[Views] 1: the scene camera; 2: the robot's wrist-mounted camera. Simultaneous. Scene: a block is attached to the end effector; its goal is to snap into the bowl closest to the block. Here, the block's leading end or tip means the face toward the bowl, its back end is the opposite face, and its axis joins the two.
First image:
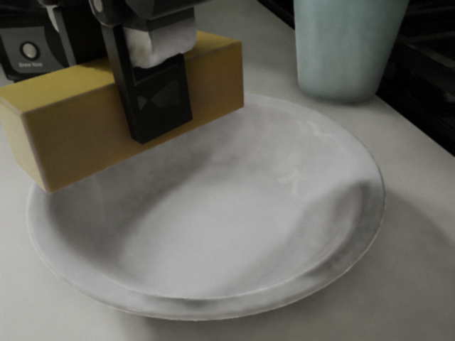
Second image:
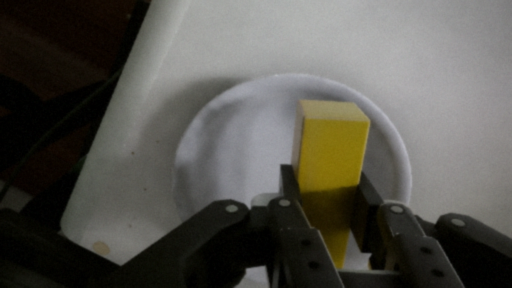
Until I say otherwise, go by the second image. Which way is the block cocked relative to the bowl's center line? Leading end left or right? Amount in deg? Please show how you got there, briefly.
Leading end at (315, 179)
20 mm back along its center line: (322, 199)
If it were straight, that would be at (318, 198)
The difference has a component of 3.5 px right
At about 2.25 px/mm, that's 3.5 / 2.25 = 1.6 mm
Its back end leans asin(1.6 / 20) = 5° that way, so its leading end points left
Final answer: 5° left

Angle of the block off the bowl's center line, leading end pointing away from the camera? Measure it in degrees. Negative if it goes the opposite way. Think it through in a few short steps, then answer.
If it were straight, the block would be seen about 27° from end-on
It's seen about 29° from end-on
Its back end leans 29 - 27 = 2° away from the camera, so its leading end points towards the camera
Final answer: -2

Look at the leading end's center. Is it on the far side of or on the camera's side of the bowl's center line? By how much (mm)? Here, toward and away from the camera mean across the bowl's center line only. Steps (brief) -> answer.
The second image: leading end at (315, 179), bowl at (288, 193)
The first image: leading end at (140, 133), bowl at (206, 168)
Let g be the gap along the axis, d the offset away from the second image's camera, and s the offset to the right in the second image
s ≈ 14.9 mm
In the second image it looks -7.1 mm out along the axis: 0.48 g + 0.88 d - 0.07 s = -7.1
In the first image it looks 14.2 mm out along the axis: 0.81 g + 0.44 d + 0.4 s = 14.2
Solving: g = 19.8 mm, d = -17.7 mm
Final answer: 17.7 mm to the camera's side

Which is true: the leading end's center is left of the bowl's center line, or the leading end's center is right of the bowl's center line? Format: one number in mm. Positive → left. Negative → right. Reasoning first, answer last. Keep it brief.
Leading end at (315, 179), bowl at (288, 193)
Gap along the axis ≈ 19.9 mm
Pushed straight in, it lands at (312, 163)
Its miss has a component of 26.5 px right
Scale that way ≈ 1.78 px/mm
Offset = 26.5 / 1.78 = 14.9 mm
Final answer: -14.9
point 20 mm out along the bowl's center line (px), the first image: (203, 125)
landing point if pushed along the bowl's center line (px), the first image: (147, 176)

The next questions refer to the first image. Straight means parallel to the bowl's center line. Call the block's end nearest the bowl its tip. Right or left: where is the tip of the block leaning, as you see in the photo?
right

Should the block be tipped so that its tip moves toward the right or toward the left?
Its tip should move toward the left.
